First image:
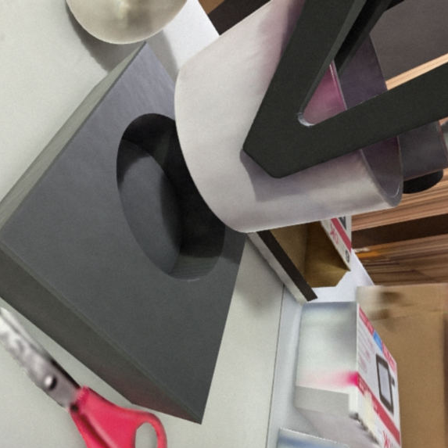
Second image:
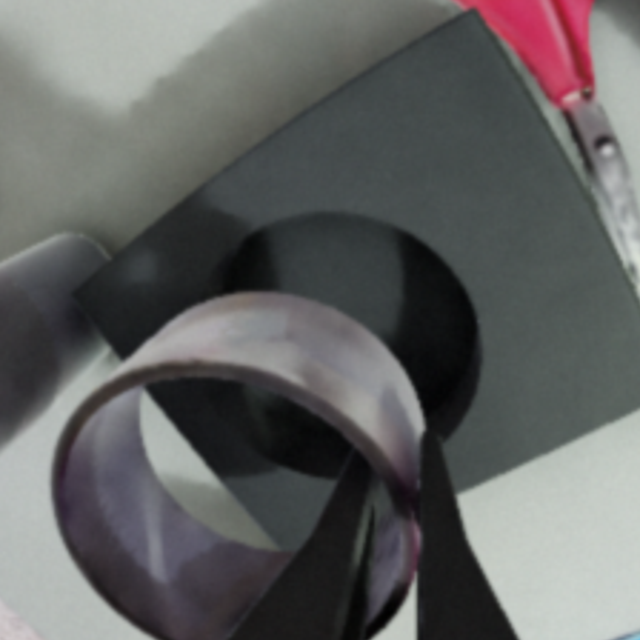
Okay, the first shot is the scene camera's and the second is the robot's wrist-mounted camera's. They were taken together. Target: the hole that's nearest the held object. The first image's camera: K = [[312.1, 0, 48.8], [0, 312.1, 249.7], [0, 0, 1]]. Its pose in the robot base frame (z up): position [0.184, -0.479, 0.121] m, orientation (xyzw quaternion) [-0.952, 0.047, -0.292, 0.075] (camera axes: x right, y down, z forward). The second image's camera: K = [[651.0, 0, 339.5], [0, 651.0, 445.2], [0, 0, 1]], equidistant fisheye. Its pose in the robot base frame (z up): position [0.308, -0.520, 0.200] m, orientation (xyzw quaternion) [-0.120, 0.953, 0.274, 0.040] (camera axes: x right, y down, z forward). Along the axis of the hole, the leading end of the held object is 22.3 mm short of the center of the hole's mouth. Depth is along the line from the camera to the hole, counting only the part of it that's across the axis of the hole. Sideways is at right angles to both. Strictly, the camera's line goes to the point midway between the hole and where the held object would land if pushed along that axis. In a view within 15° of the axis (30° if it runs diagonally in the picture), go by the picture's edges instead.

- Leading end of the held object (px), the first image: (229, 143)
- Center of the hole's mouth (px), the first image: (178, 195)
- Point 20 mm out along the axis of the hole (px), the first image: (220, 180)
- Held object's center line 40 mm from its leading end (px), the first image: (354, 92)
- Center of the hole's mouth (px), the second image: (333, 357)
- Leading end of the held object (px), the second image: (270, 440)
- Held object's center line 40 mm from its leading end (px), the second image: (227, 532)
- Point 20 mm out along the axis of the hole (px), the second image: (320, 389)
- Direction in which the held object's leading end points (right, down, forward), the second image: [0.13, -0.49, 0.86]
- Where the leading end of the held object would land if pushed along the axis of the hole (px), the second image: (288, 400)
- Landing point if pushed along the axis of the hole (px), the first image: (183, 163)

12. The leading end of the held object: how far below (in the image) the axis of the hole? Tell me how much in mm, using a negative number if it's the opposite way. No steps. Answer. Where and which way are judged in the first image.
-13.2

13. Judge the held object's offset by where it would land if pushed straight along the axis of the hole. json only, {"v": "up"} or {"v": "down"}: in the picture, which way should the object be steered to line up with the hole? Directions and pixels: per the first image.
{"v": "down"}

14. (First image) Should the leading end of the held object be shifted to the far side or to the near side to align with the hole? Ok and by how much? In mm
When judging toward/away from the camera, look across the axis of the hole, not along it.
Near side, 14.2 mm

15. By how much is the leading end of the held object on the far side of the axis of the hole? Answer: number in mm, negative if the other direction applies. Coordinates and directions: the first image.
14.2

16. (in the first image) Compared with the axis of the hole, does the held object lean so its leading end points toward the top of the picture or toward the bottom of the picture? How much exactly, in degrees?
Up, 2°

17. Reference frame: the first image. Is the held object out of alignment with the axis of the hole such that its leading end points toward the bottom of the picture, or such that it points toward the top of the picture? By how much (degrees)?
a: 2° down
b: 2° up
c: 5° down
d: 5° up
b

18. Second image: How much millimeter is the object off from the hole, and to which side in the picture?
6.7 mm to the left

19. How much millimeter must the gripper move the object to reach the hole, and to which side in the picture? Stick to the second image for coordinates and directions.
6.7 mm to the right
